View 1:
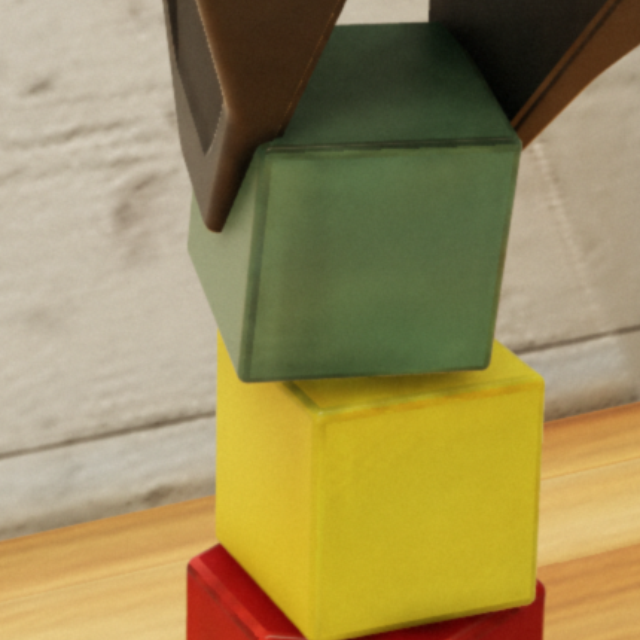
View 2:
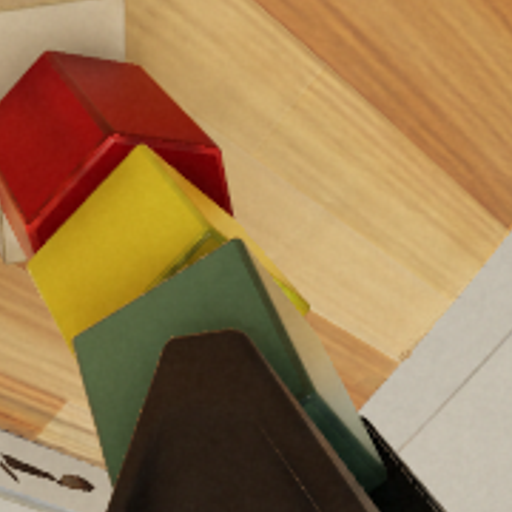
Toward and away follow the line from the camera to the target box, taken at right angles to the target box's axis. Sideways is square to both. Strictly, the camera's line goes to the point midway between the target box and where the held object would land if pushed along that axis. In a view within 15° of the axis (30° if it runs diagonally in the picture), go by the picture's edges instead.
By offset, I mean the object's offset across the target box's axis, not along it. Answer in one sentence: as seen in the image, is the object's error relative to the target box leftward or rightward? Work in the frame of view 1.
Its error is leftward.
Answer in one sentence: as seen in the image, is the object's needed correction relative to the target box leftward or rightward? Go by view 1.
Its needed correction is rightward.
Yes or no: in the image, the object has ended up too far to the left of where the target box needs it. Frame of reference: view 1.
Yes
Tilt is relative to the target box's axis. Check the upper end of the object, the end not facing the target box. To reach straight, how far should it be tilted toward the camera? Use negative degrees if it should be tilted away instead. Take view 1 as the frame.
-9.3°
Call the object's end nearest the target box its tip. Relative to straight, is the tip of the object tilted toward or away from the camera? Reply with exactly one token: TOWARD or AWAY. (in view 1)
AWAY
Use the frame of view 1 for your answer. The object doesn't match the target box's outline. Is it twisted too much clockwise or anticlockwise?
clockwise
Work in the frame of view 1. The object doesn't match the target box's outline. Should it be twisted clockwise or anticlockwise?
anticlockwise
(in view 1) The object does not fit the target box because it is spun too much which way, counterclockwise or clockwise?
clockwise
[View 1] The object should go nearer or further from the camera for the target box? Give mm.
Further, 1 mm.
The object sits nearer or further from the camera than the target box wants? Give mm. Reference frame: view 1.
Nearer, 1 mm.
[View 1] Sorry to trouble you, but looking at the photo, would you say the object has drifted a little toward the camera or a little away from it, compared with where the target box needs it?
toward
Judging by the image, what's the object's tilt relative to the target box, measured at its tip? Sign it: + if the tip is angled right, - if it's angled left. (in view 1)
-4.7°
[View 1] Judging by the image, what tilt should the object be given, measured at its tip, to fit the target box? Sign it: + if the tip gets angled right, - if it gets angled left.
4.7°
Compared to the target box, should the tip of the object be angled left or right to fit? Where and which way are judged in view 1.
Right.
